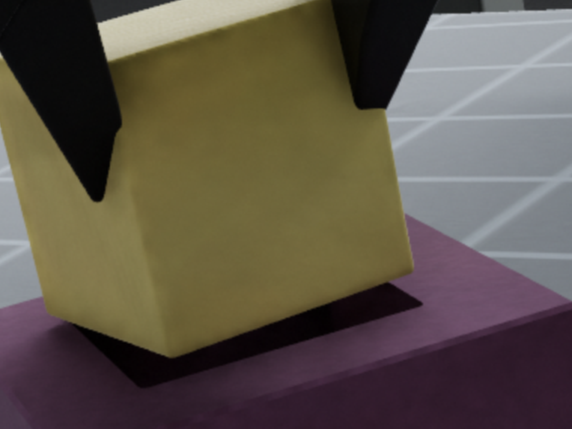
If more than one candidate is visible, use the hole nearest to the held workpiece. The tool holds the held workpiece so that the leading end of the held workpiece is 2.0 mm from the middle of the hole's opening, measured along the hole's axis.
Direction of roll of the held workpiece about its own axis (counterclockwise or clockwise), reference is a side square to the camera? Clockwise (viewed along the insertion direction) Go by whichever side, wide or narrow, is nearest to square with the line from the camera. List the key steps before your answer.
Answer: Across its bottom, its midline runs from [102, 337] to [341, 254]
Square to the camera, that would run from [89, 323] to [361, 266]
So it's rolled about 25° counterclockwise
Answer: counterclockwise

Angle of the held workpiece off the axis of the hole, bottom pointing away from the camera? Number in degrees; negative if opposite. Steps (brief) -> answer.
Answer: Bottom at [224, 295]
30 mm back along its center line: [175, 58]
If it were straight, that would be at [177, 60]
The difference has a component of 2.5 px farther from the camera
At about 1.71 px/mm, that's 2.5 / 1.71 = 1.5 mm
Its top leans asin(1.5 / 30) = 3° that way, so its bottom points closer to the camera
Answer: -3

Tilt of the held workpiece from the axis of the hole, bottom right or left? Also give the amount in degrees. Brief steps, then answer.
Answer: Bottom at [224, 295]
30 mm back along its center line: [175, 58]
If it were straight, that would be at [177, 60]
The difference has a component of 2.2 px left
At about 8.38 px/mm, that's 2.2 / 8.38 = 0.3 mm
Its top leans asin(0.3 / 30) = 1° that way, so its bottom points right
Answer: right, 1 degree

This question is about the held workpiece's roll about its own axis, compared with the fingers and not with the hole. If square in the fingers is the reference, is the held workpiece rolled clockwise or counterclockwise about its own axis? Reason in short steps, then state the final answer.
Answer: Across its bottom, its midline runs from [102, 337] to [341, 254]
Square in the fingers, that would run from [92, 331] to [354, 259]
So it's rolled about 12° counterclockwise
Answer: counterclockwise

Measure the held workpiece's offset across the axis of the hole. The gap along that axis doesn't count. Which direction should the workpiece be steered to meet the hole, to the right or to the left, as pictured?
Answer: It should be steered to the right.

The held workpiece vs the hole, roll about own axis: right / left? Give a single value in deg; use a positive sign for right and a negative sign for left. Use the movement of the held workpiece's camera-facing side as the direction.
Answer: +10

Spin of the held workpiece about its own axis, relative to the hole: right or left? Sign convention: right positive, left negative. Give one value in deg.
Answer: +10
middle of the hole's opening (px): [232, 308]
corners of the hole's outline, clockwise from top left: [59, 310], [315, 237], [426, 304], [136, 390]
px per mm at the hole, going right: 8.0
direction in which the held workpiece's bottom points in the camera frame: [0.21, 0.93, 0.29]
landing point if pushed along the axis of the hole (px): [227, 310]
